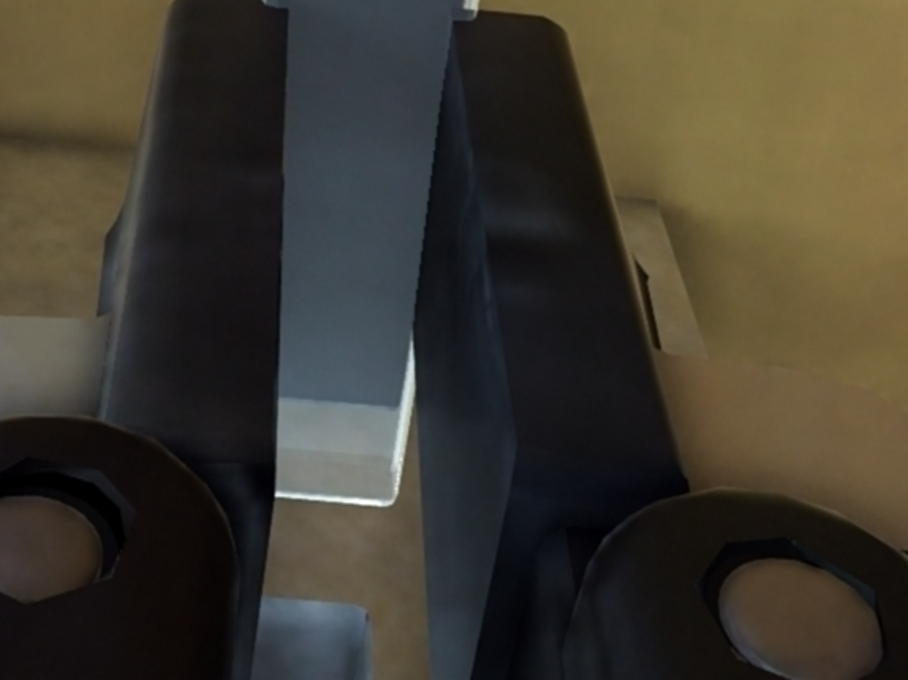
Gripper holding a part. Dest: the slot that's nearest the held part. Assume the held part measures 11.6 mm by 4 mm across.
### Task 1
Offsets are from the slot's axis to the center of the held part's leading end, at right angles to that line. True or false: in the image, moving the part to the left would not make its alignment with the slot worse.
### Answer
True
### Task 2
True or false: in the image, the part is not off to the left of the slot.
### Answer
True
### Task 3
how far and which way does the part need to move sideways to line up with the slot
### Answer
2 mm left
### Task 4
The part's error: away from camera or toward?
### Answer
Away from the camera.
